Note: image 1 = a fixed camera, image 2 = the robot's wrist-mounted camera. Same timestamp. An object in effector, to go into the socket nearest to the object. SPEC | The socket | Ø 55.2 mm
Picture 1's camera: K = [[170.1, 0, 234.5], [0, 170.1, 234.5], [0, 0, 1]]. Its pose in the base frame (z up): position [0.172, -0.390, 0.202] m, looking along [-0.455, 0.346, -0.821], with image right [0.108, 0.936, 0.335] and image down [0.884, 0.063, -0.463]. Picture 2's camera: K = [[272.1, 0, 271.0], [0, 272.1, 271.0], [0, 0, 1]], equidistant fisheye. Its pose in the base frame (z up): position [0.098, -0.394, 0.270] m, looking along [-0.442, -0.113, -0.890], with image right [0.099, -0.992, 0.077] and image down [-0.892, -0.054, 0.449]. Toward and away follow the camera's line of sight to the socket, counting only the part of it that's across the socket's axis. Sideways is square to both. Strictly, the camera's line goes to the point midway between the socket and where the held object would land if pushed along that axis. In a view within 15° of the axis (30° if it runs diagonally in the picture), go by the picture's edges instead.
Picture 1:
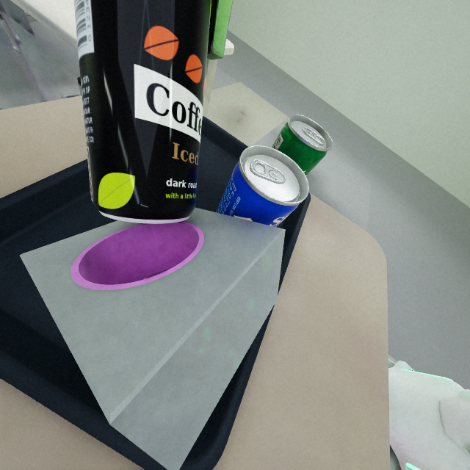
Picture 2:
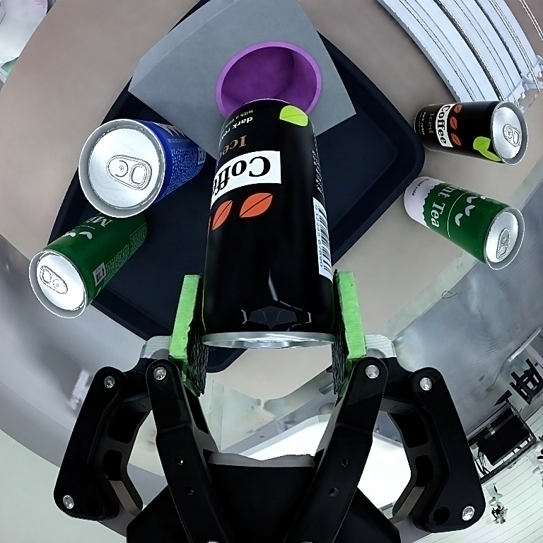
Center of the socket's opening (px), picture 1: [145, 245]
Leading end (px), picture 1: [149, 214]
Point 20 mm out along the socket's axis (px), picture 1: [132, 208]
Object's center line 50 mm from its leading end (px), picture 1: [149, 120]
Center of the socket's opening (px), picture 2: [270, 91]
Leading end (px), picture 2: [267, 129]
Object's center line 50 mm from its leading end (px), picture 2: [267, 198]
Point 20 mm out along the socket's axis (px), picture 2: [281, 106]
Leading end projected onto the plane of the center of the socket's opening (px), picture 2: [264, 122]
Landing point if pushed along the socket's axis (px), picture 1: [153, 227]

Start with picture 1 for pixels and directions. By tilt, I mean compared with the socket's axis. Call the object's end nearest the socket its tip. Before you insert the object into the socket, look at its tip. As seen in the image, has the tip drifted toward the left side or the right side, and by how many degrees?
The left side, 16 degrees

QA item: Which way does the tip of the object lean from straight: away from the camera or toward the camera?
The tip leans 6° toward the camera.

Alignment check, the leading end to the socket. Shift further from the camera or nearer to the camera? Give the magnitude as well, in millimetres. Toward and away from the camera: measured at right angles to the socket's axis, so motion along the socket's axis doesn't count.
Nearer, 20 mm

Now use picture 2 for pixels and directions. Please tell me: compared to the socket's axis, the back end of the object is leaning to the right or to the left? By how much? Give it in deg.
Left, 17°

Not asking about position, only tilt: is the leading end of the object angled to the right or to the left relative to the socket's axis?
Right

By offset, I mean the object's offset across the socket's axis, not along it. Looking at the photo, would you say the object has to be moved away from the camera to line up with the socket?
No

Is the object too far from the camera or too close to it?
Too far from the camera, by 17 mm.
